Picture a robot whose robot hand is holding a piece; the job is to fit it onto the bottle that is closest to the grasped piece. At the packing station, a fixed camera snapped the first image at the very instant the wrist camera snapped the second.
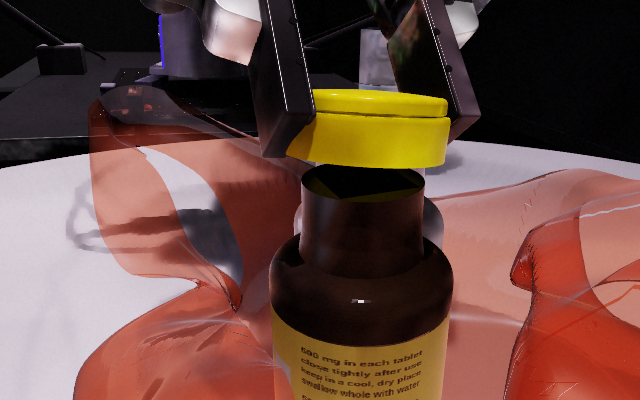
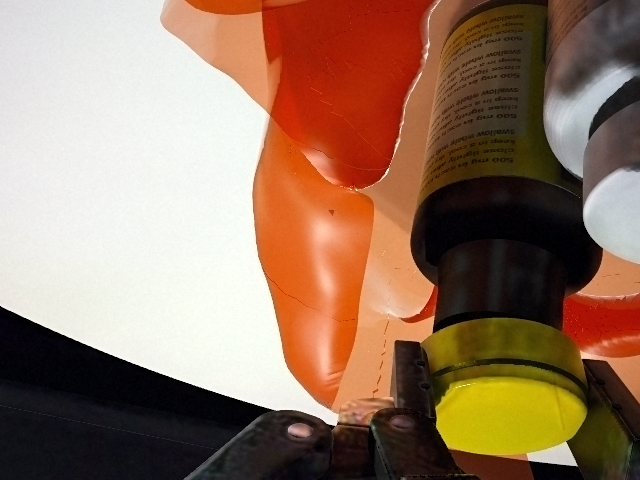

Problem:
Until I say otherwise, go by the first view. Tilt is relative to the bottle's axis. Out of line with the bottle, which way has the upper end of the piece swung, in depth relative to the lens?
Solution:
Away from the lens
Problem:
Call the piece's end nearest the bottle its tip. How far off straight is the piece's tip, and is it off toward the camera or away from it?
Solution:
10.2°, toward the camera
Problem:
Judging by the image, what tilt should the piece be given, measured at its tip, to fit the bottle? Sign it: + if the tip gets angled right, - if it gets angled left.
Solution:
2.5°
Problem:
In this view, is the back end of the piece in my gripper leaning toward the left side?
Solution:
No
